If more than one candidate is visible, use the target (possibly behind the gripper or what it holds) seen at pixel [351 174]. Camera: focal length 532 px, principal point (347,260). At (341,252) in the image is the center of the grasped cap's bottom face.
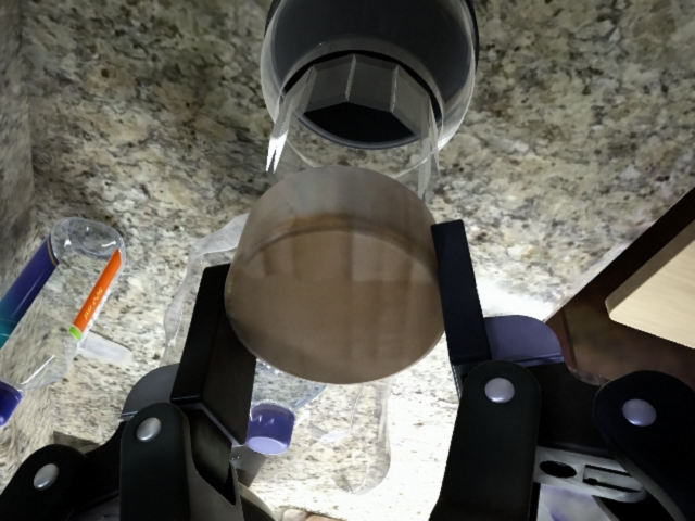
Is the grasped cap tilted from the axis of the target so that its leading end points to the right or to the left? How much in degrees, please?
Left, 2 degrees

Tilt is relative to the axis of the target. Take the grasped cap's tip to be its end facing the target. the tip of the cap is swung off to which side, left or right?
left

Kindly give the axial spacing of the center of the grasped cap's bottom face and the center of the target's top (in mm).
14.0 mm

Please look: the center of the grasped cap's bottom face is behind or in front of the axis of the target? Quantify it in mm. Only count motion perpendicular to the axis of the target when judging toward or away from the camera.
Behind, 13.9 mm

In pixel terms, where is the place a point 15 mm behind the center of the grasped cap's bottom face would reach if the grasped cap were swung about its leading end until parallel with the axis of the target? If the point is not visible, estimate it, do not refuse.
(334,297)

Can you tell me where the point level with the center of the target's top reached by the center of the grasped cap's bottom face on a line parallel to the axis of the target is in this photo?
(347,216)

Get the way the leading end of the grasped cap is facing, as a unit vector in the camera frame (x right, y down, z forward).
[0.04, -0.62, 0.78]

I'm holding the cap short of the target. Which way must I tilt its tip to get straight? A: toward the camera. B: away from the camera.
A

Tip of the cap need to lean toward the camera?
Yes
